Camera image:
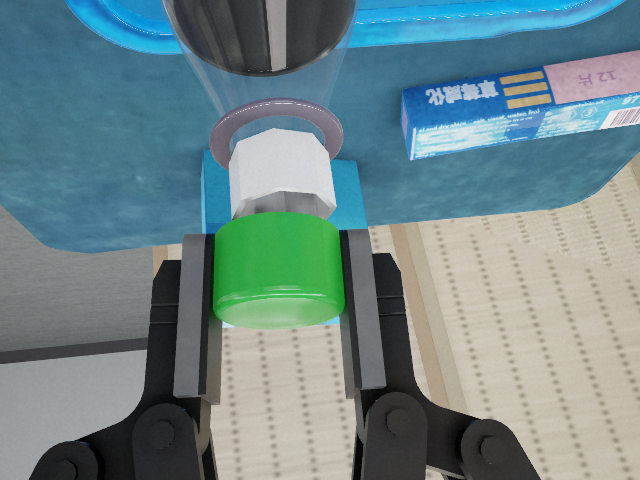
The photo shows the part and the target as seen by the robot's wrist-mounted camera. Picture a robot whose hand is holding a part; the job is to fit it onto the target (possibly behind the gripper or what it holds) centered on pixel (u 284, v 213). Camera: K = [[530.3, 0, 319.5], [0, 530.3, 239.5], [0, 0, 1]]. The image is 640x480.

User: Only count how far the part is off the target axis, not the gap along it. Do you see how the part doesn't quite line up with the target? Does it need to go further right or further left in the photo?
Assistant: It needs to go further right.
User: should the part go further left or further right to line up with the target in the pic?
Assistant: further right
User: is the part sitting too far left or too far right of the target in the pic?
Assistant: too far left
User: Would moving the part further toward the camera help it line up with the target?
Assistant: Yes
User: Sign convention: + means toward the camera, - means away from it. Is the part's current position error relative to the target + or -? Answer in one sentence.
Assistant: The error is -.
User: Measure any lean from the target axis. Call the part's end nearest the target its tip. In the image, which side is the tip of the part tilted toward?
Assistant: Right
